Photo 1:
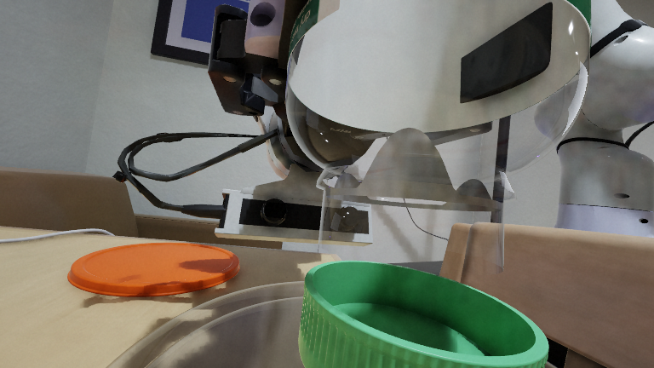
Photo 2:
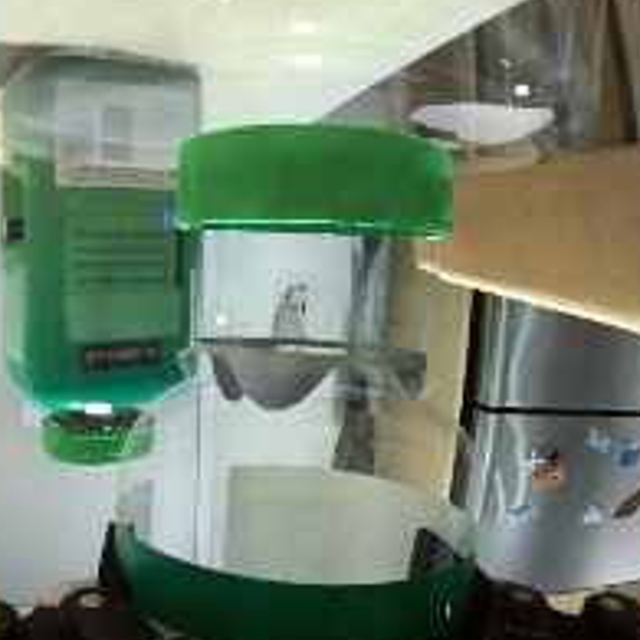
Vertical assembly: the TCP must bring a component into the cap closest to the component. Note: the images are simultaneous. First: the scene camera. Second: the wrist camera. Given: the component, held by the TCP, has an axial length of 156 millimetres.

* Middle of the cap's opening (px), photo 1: (408, 293)
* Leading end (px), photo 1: (401, 252)
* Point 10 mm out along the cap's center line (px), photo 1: (412, 258)
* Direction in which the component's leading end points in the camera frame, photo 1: [-0.10, 0.99, -0.10]
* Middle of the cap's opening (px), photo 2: (313, 227)
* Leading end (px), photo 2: (313, 275)
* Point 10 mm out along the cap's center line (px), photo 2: (312, 273)
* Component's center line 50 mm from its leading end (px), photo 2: (299, 507)
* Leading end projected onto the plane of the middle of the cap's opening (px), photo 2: (314, 226)
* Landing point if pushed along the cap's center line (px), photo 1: (397, 286)

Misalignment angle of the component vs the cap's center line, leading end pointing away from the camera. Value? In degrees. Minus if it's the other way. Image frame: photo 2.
5

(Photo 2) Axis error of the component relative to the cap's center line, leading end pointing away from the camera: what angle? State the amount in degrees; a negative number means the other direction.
5

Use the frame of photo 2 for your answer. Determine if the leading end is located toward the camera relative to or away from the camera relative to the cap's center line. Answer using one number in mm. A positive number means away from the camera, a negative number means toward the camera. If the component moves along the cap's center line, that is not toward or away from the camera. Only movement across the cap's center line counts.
-5

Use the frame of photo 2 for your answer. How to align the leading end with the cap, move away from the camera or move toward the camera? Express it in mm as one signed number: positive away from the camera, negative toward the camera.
5

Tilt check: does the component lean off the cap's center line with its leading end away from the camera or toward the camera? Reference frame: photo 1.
Toward

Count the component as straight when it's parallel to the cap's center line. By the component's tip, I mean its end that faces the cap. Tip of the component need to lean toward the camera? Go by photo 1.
No
